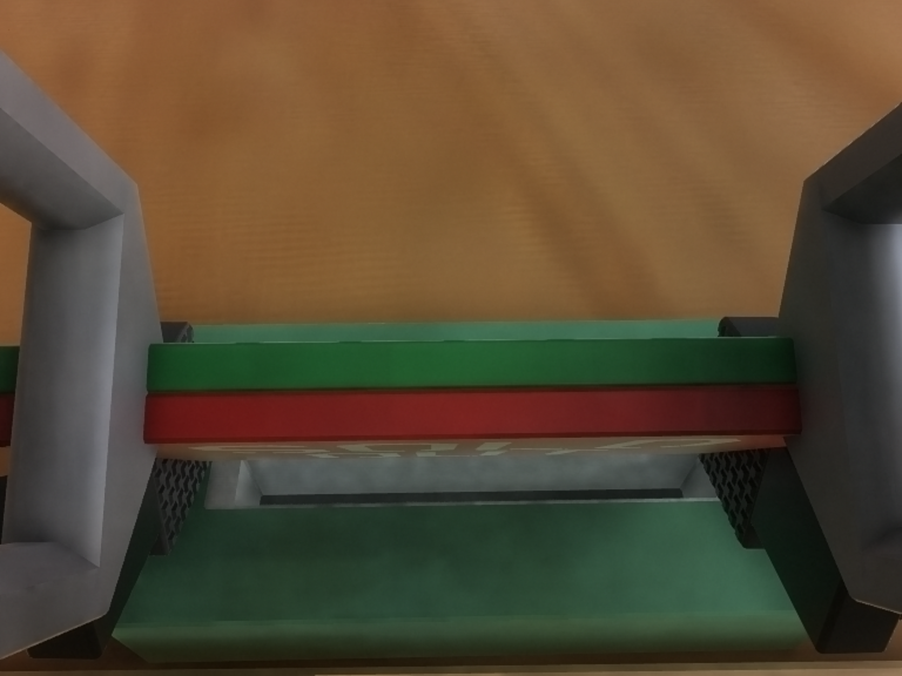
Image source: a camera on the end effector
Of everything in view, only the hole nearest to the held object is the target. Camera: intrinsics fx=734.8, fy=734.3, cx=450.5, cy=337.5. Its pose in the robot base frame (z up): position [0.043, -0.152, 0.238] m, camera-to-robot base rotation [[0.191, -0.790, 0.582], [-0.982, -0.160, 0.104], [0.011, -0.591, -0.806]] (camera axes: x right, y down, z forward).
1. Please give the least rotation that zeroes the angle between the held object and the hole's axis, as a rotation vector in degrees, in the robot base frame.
[-6, 25, 0]
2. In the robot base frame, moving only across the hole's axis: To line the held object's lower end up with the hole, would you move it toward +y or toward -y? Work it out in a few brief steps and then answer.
Move to the right ≈ 3.0 mm, along [0.13, -0.99, 0.00]
Move further from the camera ≈ -1.5 mm, along [0.99, 0.13, 0.00]
y: 3.0 × -0.99 + -1.5 × 0.13 = -3.2 mm
Answer: -y
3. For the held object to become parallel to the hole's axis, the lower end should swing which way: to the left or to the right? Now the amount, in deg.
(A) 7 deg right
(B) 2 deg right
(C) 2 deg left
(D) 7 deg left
B
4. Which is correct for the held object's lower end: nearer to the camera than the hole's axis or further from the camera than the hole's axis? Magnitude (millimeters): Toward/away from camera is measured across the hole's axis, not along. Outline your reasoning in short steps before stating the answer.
Lower end at (454, 431), hole at (476, 476)
Gap along the axis ≈ 8.4 mm
Pushed straight in, it lands at (453, 463)
Its miss has a component of 10.9 px further from the camera
Scale that way ≈ 7.33 px/mm
Offset = 10.9 / 7.33 = 1.5 mm
Answer: 1.5 mm further
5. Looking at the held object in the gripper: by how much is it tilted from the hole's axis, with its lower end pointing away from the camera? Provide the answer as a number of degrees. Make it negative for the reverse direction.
25
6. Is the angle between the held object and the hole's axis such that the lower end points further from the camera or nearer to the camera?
further
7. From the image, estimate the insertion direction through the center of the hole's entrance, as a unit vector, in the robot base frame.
[0.00, 0.00, -1.00]
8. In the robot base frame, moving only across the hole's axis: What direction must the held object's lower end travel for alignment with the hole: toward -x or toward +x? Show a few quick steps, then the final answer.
Move to the right ≈ 3.0 mm, along [0.13, -0.99, 0.00]
Move further from the camera ≈ -1.5 mm, along [0.99, 0.13, 0.00]
x: 3.0 × 0.13 + -1.5 × 0.99 = -1.1 mm
Answer: -x
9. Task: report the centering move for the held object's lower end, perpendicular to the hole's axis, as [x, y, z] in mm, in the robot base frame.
[-1.1, -3.1, 0.0]
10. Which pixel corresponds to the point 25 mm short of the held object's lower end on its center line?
(463, 412)
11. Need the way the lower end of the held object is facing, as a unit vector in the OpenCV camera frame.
[-0.02, 0.19, 0.98]
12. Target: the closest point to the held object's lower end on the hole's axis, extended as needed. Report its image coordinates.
(479, 444)
